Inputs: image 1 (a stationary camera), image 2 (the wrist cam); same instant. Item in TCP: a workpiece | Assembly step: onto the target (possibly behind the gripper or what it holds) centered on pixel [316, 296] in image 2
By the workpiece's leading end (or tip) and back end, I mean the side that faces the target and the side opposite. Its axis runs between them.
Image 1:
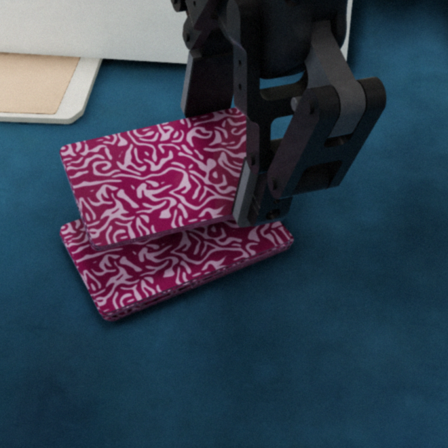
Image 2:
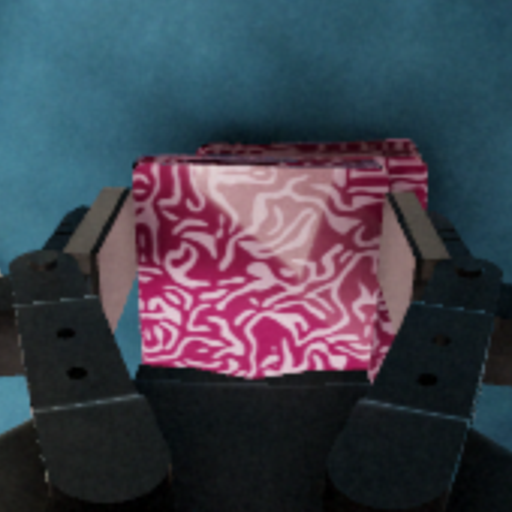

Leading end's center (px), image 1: [173, 177]
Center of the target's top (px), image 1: [172, 233]
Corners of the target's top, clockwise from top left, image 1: [57, 226], [234, 161], [294, 240], [102, 316]
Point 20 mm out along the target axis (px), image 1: [168, 200]
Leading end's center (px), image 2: [254, 315]
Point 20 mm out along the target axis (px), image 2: [307, 345]
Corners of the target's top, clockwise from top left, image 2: [196, 154], [429, 156], [412, 405], [227, 395]
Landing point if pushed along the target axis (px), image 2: [267, 272]
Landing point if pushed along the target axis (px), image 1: [177, 208]
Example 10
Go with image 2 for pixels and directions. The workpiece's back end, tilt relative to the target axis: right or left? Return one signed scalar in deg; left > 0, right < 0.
-9
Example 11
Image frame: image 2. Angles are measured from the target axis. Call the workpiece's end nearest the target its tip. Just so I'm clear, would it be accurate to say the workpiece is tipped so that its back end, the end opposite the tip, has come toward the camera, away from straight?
Yes
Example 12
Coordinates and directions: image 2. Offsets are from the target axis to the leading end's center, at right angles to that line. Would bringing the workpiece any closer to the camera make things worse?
Yes
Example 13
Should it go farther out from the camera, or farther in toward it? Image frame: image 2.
Farther out from the camera, 4.7 mm.
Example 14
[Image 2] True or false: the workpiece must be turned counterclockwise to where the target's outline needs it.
True
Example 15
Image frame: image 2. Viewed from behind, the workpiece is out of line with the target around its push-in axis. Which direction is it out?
Clockwise
